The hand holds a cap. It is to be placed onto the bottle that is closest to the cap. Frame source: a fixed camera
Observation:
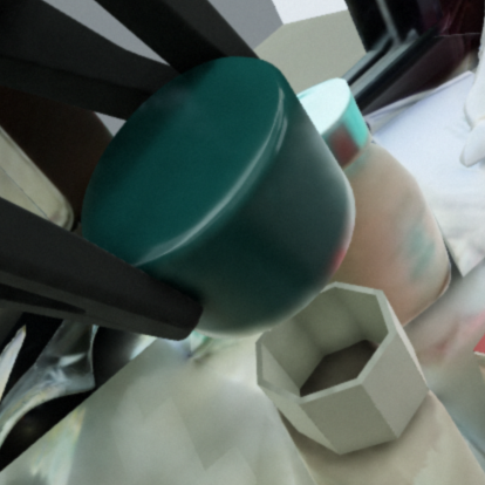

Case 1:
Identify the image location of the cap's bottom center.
(250, 240)
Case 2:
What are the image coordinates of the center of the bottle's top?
(318, 337)
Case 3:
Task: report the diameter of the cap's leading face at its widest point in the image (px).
219 px
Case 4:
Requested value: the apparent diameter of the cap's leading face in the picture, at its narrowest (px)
150 px
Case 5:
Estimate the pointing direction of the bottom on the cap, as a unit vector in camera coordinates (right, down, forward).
[0.58, 0.42, 0.70]
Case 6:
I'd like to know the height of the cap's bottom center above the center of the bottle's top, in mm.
26.3 mm
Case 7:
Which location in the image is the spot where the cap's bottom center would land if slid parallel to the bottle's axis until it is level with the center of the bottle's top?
(317, 337)
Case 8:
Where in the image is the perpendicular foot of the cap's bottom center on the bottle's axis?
(251, 239)
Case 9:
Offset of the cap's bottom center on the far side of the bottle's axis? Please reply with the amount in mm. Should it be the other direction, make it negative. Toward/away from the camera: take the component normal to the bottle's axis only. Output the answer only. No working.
0.2
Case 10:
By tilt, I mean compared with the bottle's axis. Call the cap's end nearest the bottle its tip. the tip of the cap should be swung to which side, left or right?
left
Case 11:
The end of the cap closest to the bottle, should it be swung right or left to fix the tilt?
It should be swung left.
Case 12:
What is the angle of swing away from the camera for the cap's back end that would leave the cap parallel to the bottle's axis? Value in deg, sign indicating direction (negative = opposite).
15
